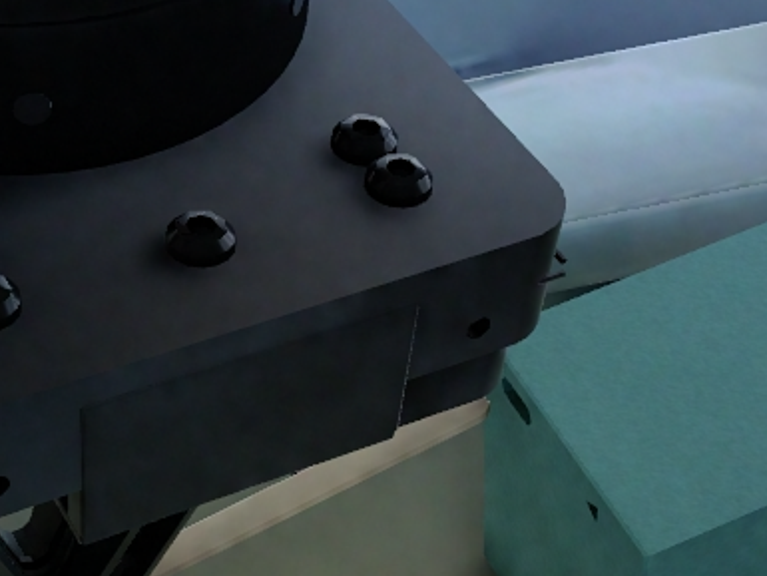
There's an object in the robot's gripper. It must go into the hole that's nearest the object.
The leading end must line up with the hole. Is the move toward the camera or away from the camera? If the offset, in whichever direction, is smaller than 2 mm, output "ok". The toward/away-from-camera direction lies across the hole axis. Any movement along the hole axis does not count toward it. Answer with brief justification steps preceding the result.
Leading end at (487, 399), hole at (516, 401)
Gap along the axis ≈ 1.7 mm
Pushed straight in, it lands at (498, 395)
Its miss has a component of 14.6 px away from the camera
Scale that way ≈ 2.26 px/mm
Offset = 14.6 / 2.26 = 6.5 mm
=> toward

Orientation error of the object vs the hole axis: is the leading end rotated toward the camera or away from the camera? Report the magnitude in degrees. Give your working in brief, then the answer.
If it were straight, the object would be seen about 72° from end-on
It's seen about 71° from end-on
Its rear end leans 72 - 71 = 1° toward the camera, so its leading end points away from the camera
=> 1° away

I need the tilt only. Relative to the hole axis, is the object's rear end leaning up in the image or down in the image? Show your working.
Leading end at (487, 399)
30 mm back along its center line: (302, 491)
If it were straight, that would be at (295, 477)
The difference has a component of 15.6 px down in the image
At about 7.22 px/mm, that's 15.6 / 7.22 = 2.2 mm
Its rear end leans asin(2.2 / 30) = 4° that way, so its leading end points up in the image
=> down

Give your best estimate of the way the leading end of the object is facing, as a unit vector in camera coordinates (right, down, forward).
[0.88, -0.43, 0.20]

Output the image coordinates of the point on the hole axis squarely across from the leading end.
(505, 405)

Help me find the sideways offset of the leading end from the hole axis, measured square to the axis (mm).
6.7
